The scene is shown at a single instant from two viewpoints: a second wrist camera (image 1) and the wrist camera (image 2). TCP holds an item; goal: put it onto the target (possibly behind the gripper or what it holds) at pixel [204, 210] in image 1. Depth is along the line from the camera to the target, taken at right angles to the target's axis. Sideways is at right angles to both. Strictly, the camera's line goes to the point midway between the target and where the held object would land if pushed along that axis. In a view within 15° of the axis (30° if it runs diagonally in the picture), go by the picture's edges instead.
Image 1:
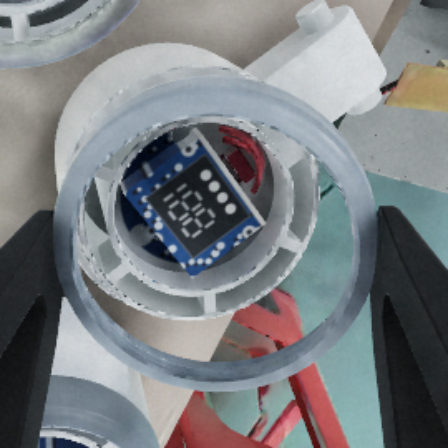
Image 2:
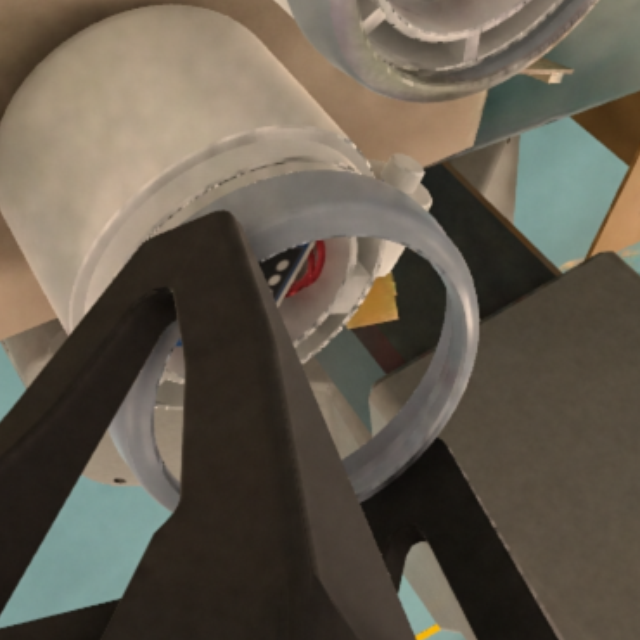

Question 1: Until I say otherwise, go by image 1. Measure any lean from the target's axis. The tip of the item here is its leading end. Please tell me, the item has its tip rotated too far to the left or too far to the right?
Too far to the right.
